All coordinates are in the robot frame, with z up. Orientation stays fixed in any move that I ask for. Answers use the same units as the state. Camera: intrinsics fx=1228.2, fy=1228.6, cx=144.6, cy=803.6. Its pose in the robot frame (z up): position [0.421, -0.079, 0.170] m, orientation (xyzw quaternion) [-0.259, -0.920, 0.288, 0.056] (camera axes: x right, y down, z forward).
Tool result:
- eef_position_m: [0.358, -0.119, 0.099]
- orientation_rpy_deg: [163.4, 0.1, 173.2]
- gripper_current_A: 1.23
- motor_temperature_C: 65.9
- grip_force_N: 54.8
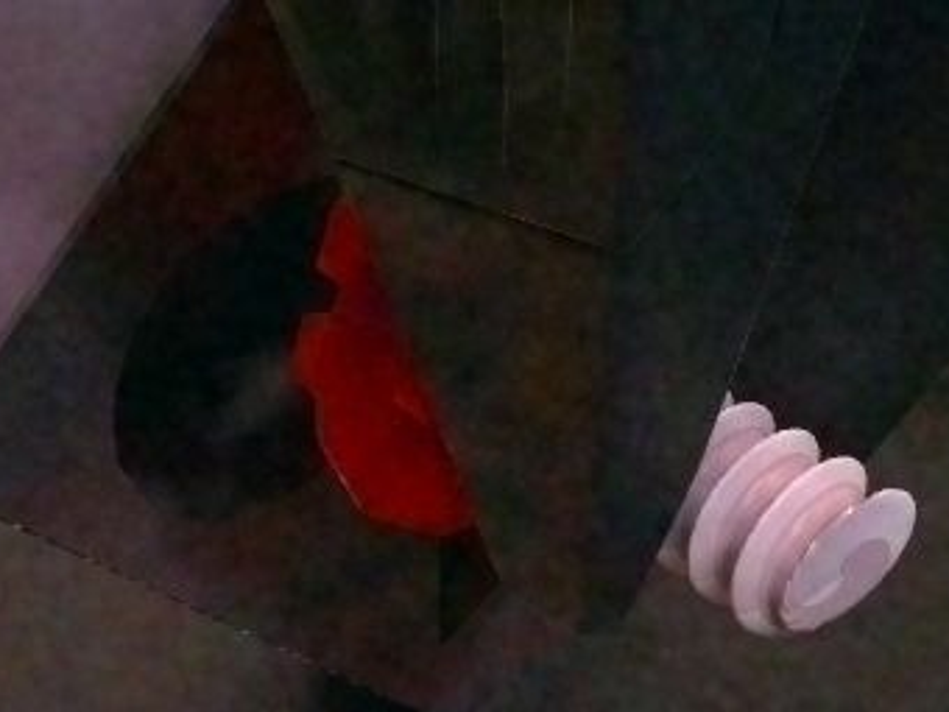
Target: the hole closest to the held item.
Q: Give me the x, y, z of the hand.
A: [0.358, -0.119, 0.099]
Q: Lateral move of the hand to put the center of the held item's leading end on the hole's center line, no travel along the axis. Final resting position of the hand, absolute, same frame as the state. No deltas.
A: [0.369, -0.119, 0.092]
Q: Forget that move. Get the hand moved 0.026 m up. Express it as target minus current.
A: [0.000, 0.000, 0.026]
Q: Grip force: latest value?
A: 54.8 N
